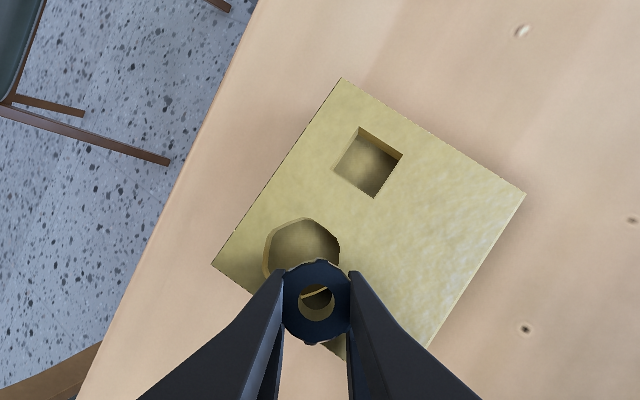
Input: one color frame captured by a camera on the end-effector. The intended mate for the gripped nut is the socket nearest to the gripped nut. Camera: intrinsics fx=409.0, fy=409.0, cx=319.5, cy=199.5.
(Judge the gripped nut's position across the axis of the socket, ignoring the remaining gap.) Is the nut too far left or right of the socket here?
right
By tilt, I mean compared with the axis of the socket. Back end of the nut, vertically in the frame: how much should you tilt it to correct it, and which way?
2°, up
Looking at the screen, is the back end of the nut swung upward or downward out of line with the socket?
downward
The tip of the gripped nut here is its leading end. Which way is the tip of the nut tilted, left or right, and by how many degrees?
Left, 4 degrees
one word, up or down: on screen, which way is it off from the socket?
down
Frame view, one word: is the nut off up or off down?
down
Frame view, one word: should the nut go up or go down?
up
